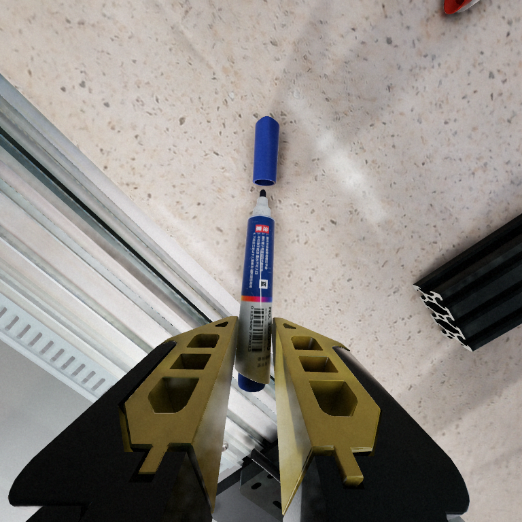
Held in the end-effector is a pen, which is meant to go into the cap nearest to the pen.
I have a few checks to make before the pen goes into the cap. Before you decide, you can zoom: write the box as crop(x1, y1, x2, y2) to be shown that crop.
crop(210, 150, 310, 250)
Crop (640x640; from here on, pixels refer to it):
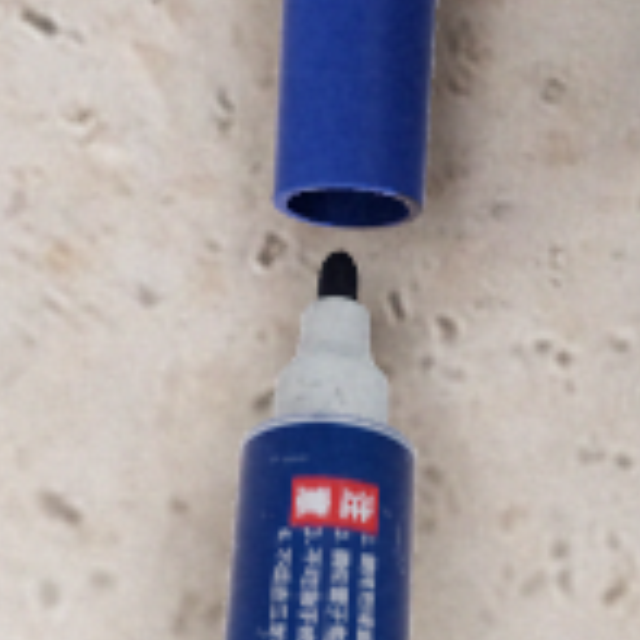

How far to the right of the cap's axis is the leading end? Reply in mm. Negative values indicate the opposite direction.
-0.6
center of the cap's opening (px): [347, 209]
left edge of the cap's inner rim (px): [286, 205]
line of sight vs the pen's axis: 54°
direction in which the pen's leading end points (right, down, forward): [0.05, -0.98, 0.20]

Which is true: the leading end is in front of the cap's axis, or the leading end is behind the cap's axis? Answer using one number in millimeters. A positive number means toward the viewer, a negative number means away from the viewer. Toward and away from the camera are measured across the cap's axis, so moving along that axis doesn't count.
-6.4
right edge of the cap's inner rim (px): [408, 212]
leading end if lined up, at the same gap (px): [346, 237]
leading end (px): [340, 253]

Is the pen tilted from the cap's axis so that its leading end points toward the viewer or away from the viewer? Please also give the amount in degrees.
away, 23°

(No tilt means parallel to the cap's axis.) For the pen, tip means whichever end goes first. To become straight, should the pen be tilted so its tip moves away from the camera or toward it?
It should be tilted so its tip moves toward the camera.
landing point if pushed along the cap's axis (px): [341, 226]
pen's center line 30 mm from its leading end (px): [324, 510]
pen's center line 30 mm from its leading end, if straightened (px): [324, 532]
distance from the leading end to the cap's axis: 6.5 mm
